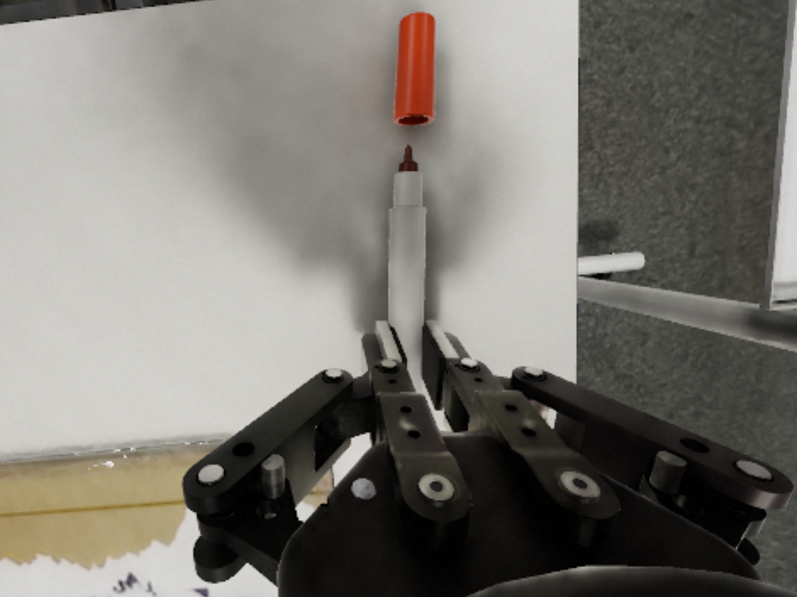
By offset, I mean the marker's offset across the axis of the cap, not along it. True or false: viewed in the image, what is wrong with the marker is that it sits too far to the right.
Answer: False
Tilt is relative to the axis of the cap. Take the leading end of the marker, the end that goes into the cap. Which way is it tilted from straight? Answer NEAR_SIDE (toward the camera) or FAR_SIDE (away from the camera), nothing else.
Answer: FAR_SIDE
